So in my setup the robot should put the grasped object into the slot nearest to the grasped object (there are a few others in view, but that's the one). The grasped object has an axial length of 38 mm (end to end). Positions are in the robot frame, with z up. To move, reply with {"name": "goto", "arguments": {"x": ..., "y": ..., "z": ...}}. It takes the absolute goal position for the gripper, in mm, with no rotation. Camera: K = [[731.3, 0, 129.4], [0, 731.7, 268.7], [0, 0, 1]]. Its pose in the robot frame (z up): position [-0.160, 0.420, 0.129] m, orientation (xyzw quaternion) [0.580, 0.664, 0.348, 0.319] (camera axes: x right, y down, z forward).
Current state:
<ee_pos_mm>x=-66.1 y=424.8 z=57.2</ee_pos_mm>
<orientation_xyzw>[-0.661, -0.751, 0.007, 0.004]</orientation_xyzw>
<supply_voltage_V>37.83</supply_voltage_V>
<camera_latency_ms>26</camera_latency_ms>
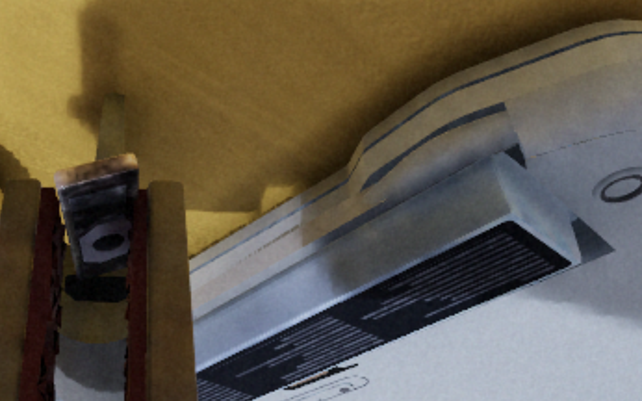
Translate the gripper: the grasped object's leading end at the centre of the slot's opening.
{"name": "goto", "arguments": {"x": -58.4, "y": 424.1, "z": 57.2}}
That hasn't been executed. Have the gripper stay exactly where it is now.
{"name": "goto", "arguments": {"x": -66.1, "y": 424.8, "z": 57.2}}
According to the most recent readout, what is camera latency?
26 ms
